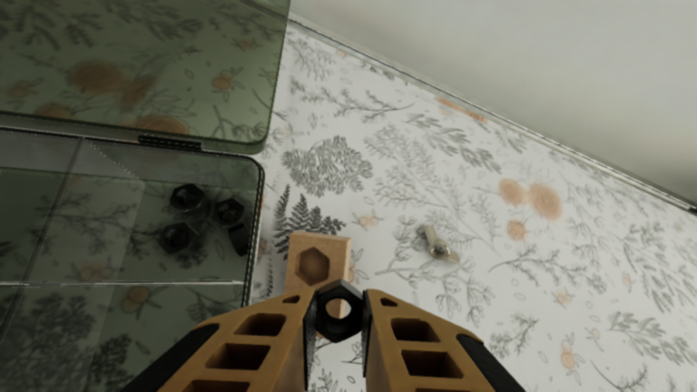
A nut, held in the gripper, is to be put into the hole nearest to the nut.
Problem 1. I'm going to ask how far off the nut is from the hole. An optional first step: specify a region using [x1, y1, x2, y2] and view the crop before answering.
[220, 162, 450, 392]
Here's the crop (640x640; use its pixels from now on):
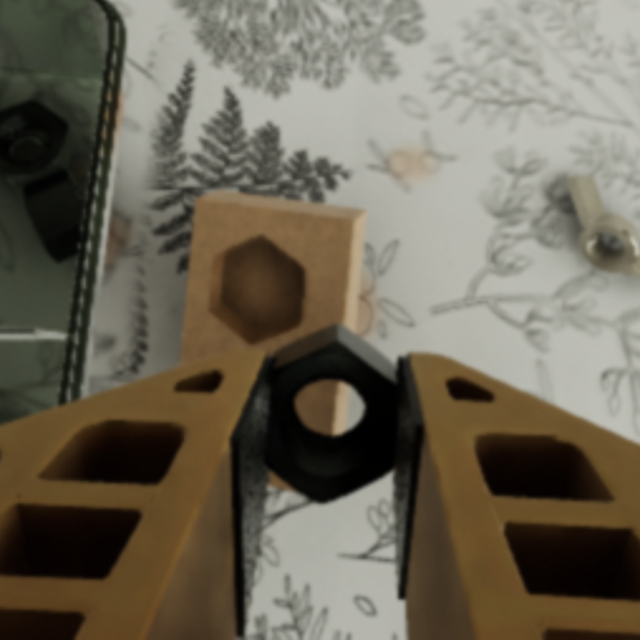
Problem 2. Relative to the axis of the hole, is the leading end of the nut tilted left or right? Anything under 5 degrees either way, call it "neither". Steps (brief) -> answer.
Leading end at [330, 394]
10 mm back along its center line: [328, 422]
If it were straight, that would be at [312, 428]
The difference has a component of 15.8 px right
At about 7.83 px/mm, that's 15.8 / 7.83 = 2.0 mm
Its tail end leans asin(2.0 / 10) = 12° that way, so its leading end points left
Answer: Left
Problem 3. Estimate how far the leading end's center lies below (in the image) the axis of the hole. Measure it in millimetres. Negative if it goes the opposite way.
+3.4
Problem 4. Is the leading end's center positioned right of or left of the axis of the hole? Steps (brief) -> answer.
Leading end at [330, 394], hole at [256, 290]
Gap along the axis ≈ 35.7 mm
Pushed straight in, it lands at [373, 314]
Its miss has a component of 117.6 px right
Scale that way ≈ 4.99 px/mm
Offset = 117.6 / 4.99 = 23.6 mm
Answer: Right
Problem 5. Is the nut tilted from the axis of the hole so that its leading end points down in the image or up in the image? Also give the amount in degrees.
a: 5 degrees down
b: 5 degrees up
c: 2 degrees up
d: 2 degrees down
a
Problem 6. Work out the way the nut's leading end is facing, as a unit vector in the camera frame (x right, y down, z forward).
[-0.01, 0.09, 1.00]
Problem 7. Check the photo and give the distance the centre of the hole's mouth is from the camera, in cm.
14.0 cm
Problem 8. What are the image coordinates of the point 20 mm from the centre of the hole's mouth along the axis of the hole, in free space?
[216, 322]
